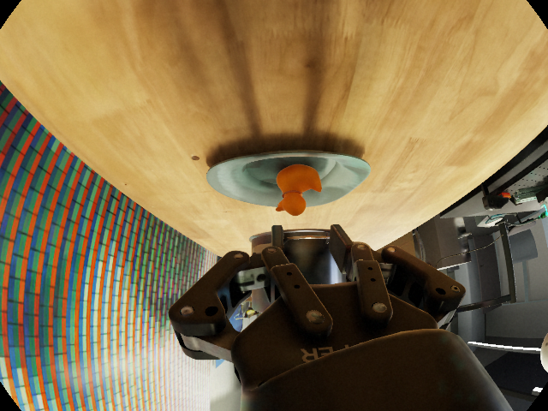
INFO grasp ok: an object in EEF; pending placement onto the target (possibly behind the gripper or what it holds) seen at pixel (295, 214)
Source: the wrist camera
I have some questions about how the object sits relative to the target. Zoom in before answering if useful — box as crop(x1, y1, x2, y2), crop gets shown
crop(210, 180, 360, 330)
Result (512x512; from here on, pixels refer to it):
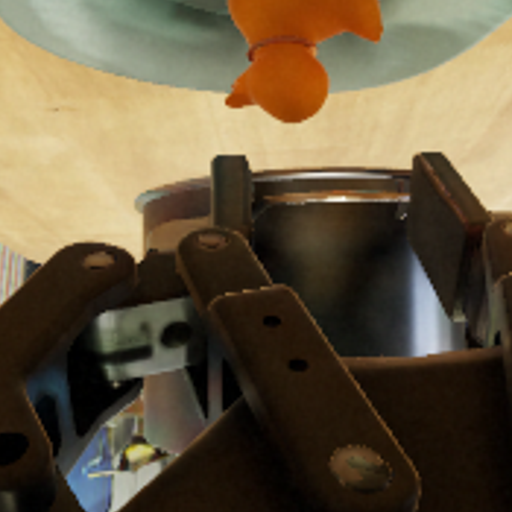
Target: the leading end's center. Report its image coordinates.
(299, 200)
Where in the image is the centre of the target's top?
(292, 117)
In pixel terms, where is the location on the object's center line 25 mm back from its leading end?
(302, 286)
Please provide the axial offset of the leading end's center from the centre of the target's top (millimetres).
25.7 mm
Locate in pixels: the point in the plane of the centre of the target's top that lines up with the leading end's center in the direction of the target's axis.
(295, 117)
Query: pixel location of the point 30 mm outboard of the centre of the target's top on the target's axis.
(298, 215)
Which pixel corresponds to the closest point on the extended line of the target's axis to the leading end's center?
(297, 200)
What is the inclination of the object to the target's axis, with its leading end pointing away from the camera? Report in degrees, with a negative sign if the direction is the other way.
-4
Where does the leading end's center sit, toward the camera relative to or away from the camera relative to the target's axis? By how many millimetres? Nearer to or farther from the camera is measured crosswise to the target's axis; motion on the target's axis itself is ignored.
Can't tell exactly from this view: probably between 9.0 mm toward and 3.0 mm away. A closer look or another angle would help.
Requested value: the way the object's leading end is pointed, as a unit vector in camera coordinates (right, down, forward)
[-0.02, -0.95, 0.31]
